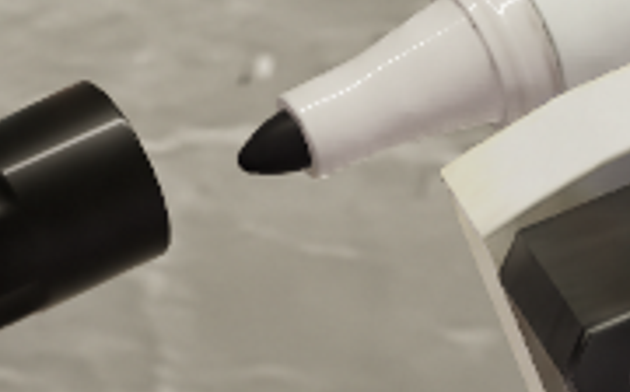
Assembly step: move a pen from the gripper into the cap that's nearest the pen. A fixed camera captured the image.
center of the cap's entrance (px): (122, 167)
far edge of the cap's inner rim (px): (101, 177)
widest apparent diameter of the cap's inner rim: 168 px
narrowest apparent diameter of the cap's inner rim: 48 px
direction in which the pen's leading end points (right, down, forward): [-0.90, 0.40, -0.16]

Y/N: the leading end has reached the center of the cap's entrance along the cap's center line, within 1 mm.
no
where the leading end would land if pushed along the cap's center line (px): (140, 212)

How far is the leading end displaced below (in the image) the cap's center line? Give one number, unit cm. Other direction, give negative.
+0.35

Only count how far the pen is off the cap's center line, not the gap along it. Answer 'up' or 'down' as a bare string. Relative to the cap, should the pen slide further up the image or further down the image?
up
